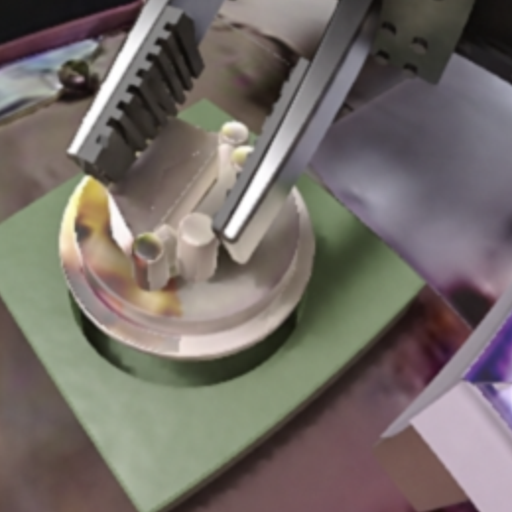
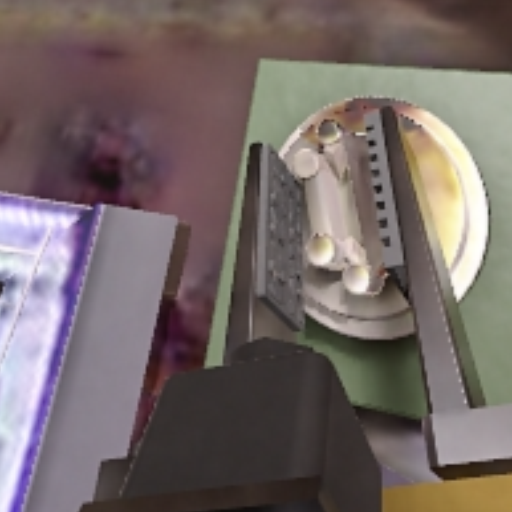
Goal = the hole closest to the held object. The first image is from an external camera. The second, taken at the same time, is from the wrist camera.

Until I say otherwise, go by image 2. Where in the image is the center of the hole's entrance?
(376, 209)

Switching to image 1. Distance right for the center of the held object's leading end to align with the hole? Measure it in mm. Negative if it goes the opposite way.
-1

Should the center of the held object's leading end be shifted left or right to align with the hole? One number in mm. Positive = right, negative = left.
-1

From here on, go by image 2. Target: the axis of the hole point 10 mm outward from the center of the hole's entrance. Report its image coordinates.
(371, 206)

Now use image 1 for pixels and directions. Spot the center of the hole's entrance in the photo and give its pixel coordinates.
(187, 269)

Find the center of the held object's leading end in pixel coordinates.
(187, 238)

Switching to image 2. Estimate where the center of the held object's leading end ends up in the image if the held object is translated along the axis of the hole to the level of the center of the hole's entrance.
(377, 212)

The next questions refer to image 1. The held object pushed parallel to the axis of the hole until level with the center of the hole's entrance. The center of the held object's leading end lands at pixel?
(188, 266)

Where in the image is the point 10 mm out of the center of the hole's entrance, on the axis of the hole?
(186, 250)

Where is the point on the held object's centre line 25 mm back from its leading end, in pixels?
(187, 182)

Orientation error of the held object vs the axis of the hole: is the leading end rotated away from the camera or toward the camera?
away

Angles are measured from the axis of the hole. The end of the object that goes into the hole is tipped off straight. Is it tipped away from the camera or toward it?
away

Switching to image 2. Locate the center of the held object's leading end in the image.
(370, 209)

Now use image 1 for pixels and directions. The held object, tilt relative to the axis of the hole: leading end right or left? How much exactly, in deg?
left, 3°

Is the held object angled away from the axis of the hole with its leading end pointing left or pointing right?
left
